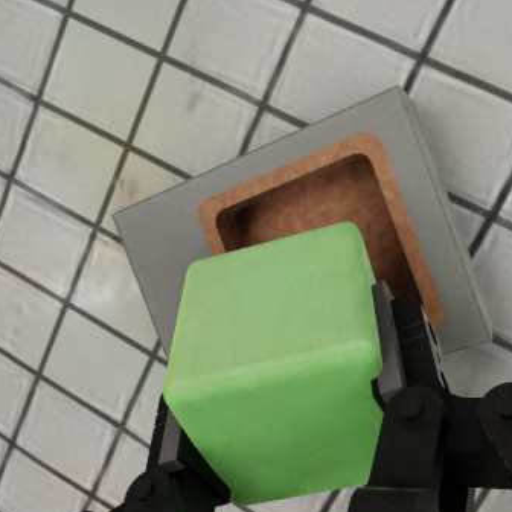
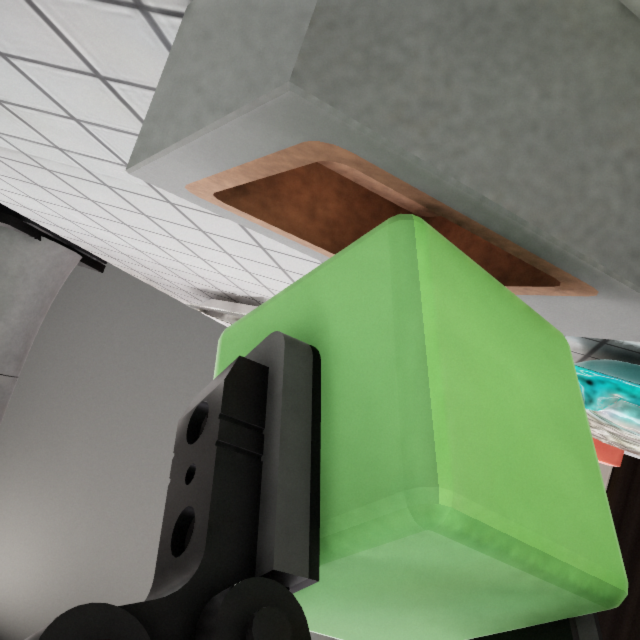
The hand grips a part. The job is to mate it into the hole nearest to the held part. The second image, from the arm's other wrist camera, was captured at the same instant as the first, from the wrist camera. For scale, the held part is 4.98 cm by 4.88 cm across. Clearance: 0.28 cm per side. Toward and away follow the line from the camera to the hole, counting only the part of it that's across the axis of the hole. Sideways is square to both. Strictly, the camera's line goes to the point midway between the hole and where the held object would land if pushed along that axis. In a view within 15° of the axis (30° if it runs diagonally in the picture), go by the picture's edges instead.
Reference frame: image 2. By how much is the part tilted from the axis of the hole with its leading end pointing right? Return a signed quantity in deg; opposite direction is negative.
-16
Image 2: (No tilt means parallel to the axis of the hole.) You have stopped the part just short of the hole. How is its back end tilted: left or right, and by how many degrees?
Right, 16°
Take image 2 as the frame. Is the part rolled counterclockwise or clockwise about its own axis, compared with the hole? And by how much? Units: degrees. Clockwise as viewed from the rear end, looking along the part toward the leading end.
Clockwise, 8°
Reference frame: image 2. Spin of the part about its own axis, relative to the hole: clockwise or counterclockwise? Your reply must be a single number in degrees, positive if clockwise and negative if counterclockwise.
8
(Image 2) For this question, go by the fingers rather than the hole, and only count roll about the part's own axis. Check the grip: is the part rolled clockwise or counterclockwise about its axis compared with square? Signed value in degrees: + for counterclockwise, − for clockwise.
-9
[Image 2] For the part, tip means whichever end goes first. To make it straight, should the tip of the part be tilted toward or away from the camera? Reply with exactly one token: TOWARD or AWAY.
TOWARD
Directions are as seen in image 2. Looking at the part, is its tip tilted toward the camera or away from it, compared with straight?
away
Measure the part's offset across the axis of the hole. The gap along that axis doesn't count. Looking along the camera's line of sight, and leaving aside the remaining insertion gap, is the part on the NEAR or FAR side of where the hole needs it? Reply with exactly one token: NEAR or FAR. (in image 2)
NEAR
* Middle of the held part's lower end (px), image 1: (294, 301)
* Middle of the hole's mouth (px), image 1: (315, 262)
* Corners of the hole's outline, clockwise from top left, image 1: (211, 214), (366, 148), (427, 315), (269, 366)
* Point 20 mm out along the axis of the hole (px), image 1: (297, 269)
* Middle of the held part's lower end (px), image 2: (392, 331)
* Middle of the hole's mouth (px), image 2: (375, 237)
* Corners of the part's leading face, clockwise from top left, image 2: (217, 328), (405, 200), (567, 333), (383, 419)
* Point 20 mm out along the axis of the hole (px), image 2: (345, 330)
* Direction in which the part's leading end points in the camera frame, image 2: [0.02, -0.79, 0.61]
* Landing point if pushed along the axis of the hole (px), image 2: (419, 245)
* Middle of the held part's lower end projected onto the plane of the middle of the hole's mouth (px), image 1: (310, 292)
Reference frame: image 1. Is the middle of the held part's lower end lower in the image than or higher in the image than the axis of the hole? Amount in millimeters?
Lower, 7.8 mm
